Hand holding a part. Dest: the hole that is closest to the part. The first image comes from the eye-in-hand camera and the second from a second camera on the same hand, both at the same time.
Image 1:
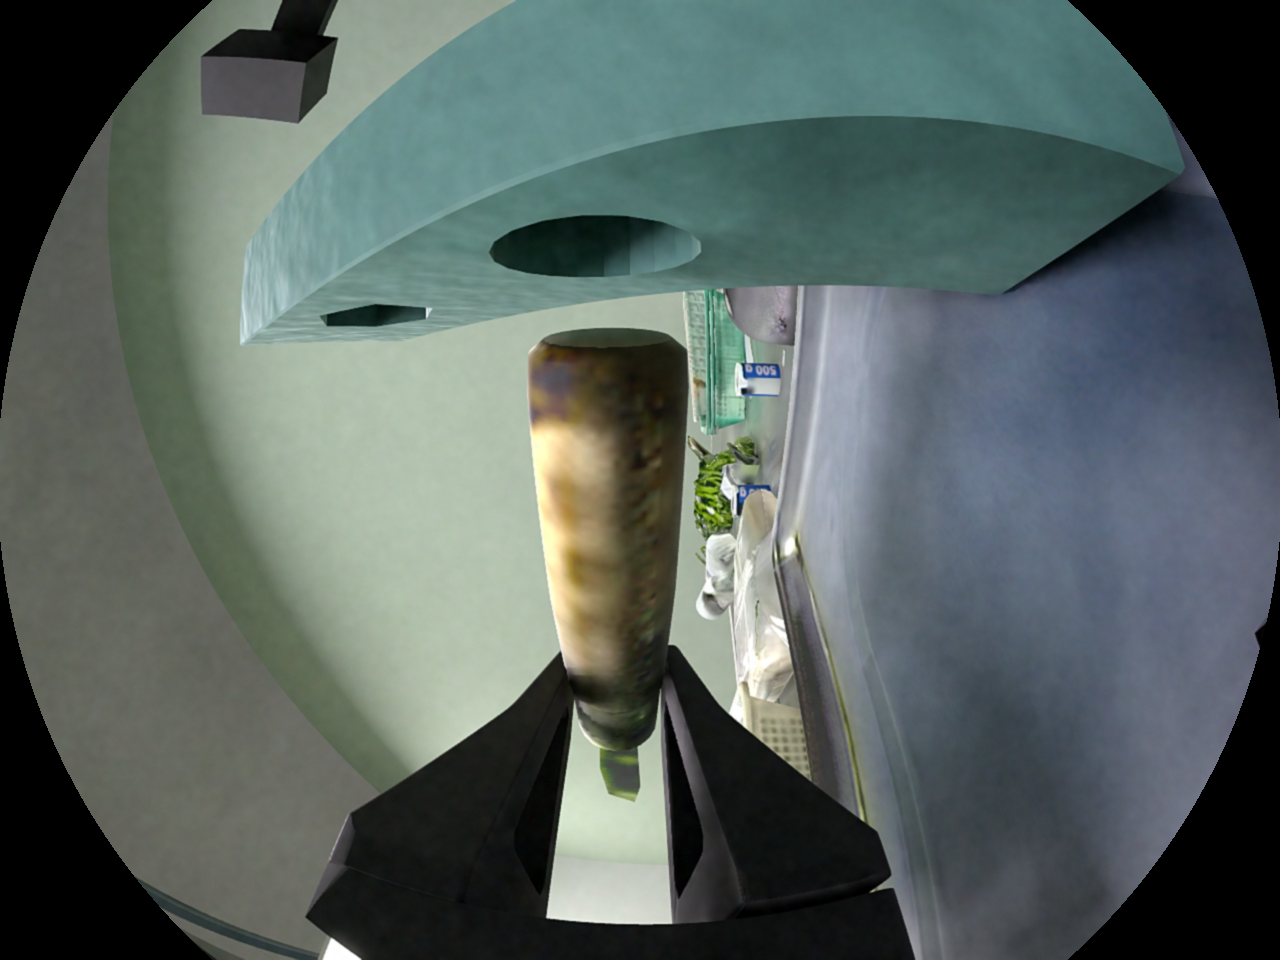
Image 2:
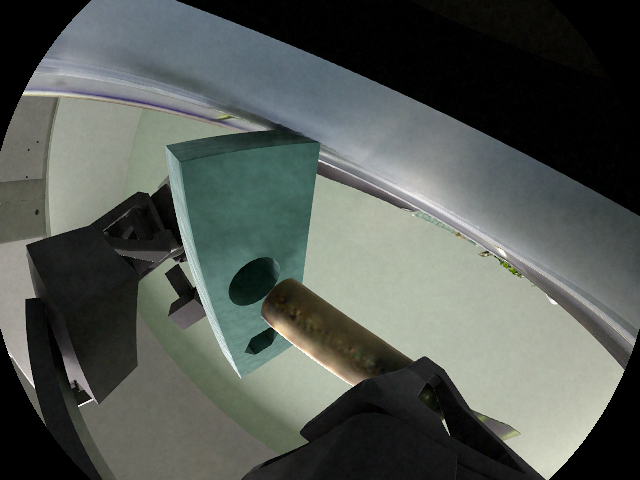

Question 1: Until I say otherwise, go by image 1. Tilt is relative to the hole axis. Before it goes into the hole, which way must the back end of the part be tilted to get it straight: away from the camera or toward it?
The back end must be tilted 15.2° toward the camera.
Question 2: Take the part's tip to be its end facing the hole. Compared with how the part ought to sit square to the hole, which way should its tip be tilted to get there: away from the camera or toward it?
Away from the camera
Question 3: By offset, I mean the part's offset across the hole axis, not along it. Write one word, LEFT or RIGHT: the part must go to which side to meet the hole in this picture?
LEFT
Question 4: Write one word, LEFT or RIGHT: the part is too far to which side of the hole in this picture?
RIGHT
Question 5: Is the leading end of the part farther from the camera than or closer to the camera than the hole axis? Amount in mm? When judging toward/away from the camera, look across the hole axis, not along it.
3 mm farther
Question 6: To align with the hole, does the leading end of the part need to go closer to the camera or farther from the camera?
closer
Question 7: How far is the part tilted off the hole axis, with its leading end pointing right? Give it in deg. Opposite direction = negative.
0.4
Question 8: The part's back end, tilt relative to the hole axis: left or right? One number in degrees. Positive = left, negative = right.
0.4
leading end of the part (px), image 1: (607, 336)
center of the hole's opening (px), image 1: (595, 252)
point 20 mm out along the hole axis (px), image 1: (597, 381)
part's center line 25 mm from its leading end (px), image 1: (609, 479)
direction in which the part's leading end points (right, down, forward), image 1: [0.01, -0.89, -0.46]
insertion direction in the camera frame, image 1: [-0.02, -0.98, -0.21]
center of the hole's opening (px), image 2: (255, 282)
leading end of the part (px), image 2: (274, 295)
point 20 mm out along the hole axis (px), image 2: (278, 308)
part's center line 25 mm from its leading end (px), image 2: (315, 326)
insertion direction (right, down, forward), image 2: [-0.69, -0.50, 0.53]
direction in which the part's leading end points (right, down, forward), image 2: [-0.80, -0.52, 0.29]
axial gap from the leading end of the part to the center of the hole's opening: 13 mm
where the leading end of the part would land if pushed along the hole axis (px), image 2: (260, 280)
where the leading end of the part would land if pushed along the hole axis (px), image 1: (606, 257)
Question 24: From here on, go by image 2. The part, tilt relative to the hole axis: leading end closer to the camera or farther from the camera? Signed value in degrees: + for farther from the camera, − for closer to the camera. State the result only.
-13.0
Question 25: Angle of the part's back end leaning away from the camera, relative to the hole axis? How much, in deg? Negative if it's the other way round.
13.0
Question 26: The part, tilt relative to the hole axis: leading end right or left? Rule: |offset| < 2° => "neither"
left
